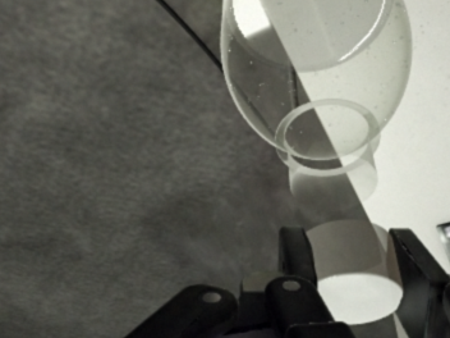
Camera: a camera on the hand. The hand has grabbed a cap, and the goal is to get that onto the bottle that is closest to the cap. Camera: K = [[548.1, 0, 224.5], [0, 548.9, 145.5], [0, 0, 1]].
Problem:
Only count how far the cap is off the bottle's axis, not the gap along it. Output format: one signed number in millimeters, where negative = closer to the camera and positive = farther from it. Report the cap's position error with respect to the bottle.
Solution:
19.6
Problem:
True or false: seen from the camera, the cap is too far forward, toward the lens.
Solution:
False
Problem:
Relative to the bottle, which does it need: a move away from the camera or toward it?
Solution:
toward
